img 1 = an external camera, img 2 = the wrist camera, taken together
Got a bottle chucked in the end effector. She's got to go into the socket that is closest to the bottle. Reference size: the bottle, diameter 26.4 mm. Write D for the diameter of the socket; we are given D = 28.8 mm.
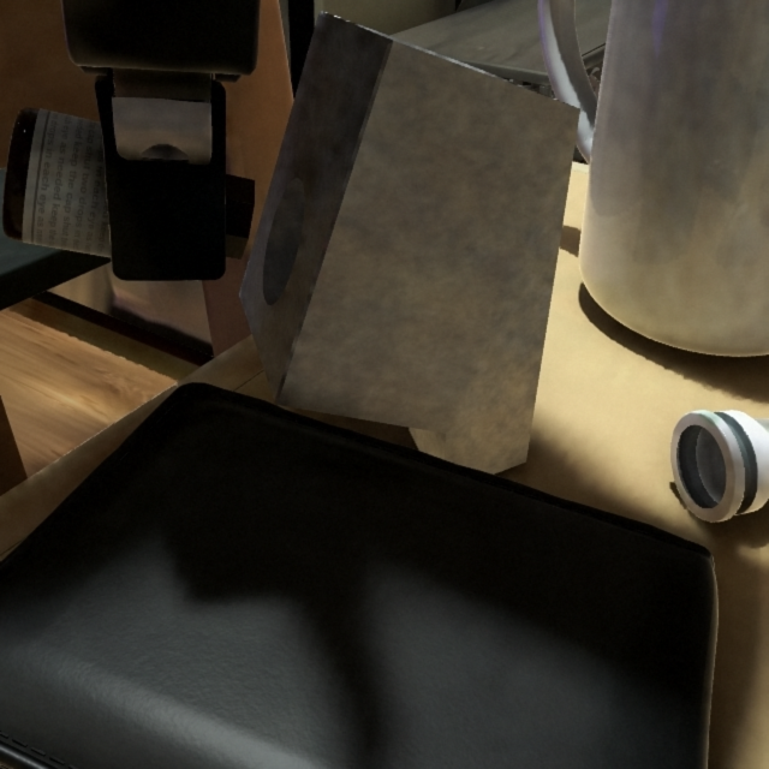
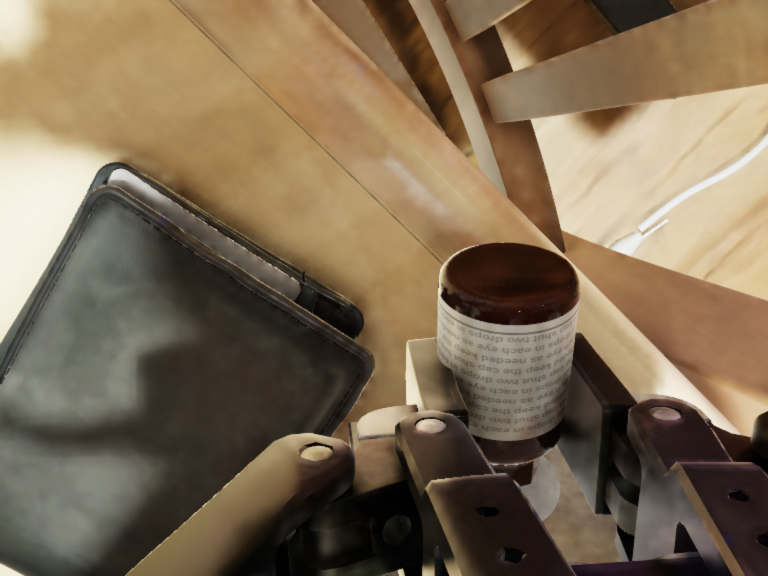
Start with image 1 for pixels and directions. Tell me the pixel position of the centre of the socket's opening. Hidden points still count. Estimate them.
[282, 242]

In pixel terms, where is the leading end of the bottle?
[245, 219]

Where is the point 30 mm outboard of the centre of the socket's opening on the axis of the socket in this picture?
[146, 208]

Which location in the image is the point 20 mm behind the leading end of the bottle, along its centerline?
[151, 200]

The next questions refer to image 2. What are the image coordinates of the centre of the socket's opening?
[495, 481]

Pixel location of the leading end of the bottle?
[496, 462]

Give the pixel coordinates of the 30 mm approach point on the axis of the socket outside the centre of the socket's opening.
[502, 377]

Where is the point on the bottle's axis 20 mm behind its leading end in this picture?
[501, 387]

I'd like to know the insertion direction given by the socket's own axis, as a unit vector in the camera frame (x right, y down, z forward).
[0.02, 0.84, 0.54]

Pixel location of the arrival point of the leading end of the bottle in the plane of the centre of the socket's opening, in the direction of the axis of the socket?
[494, 492]

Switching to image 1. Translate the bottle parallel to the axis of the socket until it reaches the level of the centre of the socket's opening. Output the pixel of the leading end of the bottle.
[287, 229]

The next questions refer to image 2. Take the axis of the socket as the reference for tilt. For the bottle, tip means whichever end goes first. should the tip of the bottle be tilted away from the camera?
yes

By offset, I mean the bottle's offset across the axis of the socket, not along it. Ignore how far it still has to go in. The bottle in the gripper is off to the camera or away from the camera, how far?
To the camera, 3.3 mm.

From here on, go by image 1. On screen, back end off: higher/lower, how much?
Lower, 2.9°

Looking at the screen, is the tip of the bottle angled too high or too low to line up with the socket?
Too high

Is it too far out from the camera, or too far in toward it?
Too far in toward the camera, 1.7 mm.

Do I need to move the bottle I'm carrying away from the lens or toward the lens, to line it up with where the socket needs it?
I need to move it away from the lens.
